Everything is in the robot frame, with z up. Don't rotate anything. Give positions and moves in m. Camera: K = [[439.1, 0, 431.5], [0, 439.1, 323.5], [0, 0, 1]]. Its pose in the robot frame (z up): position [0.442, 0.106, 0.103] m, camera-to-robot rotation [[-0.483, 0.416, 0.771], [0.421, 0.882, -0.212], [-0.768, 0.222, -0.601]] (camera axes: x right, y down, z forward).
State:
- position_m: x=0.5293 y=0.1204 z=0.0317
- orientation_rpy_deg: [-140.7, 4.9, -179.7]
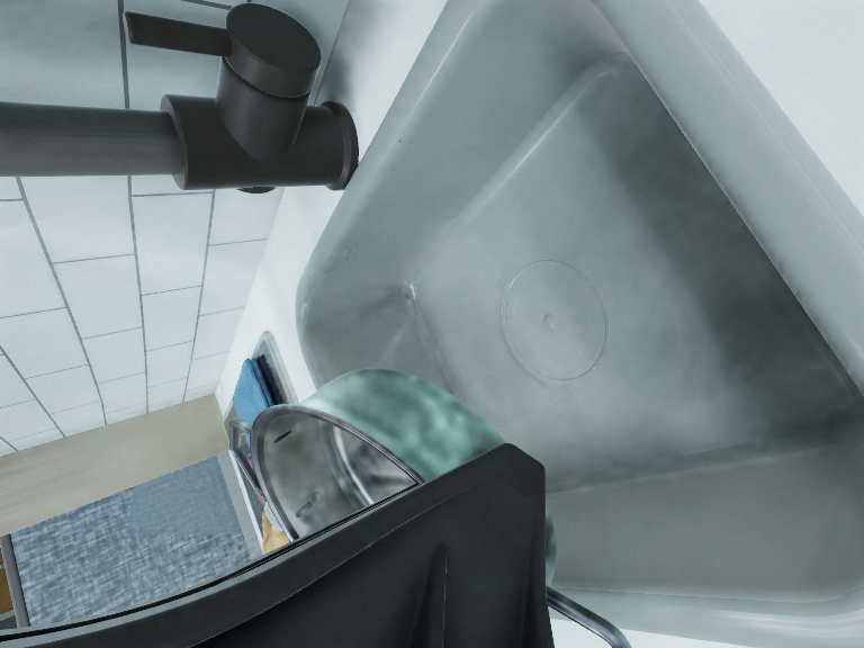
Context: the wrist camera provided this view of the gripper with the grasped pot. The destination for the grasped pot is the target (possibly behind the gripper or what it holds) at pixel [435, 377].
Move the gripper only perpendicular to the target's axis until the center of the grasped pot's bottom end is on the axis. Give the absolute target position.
x=0.5341 y=0.0888 z=0.0317
